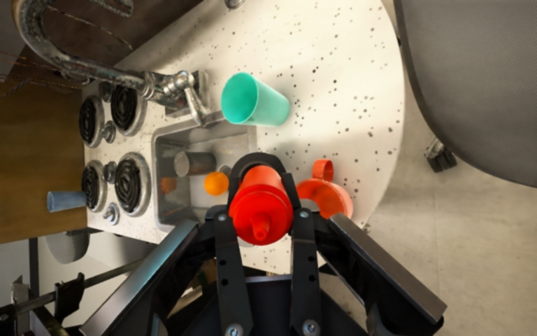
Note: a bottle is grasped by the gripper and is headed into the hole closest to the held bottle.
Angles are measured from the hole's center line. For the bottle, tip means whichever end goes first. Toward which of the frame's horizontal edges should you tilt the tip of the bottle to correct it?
Toward the bottom edge

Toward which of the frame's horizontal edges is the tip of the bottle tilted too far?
Toward the top edge

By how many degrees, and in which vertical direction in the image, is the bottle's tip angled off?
7° up

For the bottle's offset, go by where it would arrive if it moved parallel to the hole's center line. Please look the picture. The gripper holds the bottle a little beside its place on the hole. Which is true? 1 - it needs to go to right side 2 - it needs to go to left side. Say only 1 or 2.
2

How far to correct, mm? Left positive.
2.5 mm
